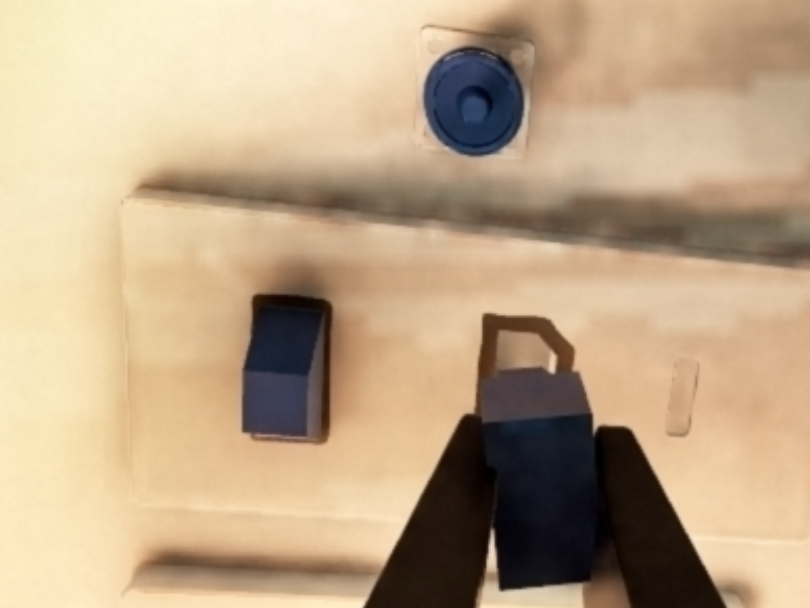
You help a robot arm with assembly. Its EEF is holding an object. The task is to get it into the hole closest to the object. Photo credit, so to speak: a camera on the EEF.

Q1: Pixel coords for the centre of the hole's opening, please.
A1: (523, 386)
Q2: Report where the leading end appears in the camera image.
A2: (532, 425)
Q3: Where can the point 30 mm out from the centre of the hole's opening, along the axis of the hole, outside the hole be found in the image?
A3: (534, 452)
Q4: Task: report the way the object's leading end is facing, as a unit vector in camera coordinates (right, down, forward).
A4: [-0.14, -0.37, 0.92]
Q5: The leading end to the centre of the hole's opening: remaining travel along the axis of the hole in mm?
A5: 34 mm
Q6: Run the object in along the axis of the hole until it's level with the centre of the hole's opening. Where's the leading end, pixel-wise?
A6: (520, 354)
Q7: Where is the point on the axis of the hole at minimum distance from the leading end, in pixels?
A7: (535, 463)
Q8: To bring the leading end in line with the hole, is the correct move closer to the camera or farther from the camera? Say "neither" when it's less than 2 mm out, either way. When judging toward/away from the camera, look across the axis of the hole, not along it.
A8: Farther
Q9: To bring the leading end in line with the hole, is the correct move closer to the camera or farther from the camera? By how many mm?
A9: 6 mm farther
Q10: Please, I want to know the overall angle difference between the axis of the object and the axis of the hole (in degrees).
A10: 0
